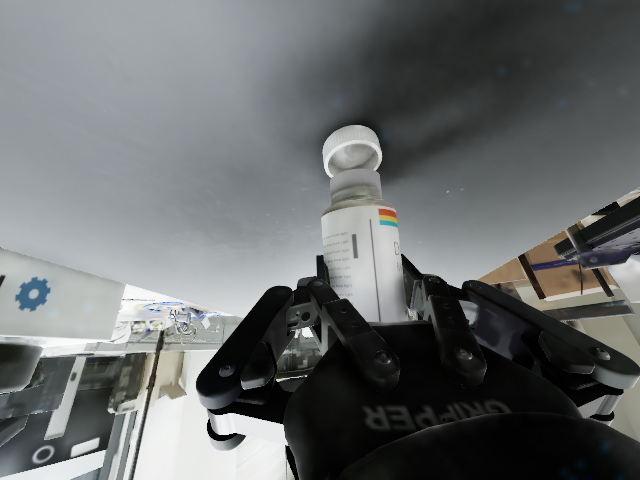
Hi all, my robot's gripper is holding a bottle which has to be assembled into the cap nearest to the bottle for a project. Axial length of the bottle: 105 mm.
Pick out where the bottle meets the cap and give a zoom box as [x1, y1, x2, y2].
[190, 90, 490, 390]
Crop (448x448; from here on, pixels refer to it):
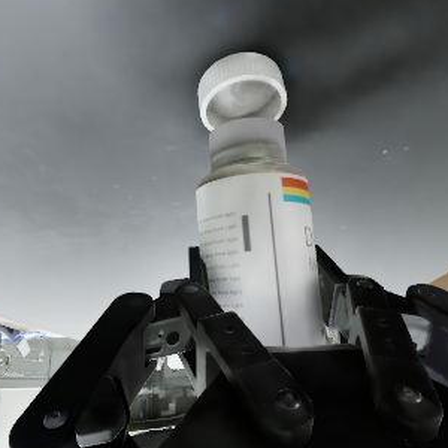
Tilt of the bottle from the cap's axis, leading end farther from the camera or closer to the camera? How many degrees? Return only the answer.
15° closer
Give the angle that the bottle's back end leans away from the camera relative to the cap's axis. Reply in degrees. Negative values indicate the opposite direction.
15
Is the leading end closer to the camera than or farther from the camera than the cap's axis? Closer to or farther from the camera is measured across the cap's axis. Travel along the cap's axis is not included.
Farther
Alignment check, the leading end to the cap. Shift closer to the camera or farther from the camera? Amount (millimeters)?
8.0 mm closer
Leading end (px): (245, 134)
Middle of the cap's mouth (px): (243, 109)
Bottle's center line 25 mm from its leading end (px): (250, 185)
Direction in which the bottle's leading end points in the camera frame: [-0.06, -0.98, 0.16]
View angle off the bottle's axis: 67°
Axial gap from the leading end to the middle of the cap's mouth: 7.6 mm
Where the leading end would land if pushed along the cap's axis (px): (243, 121)
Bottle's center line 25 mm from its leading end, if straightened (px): (253, 179)
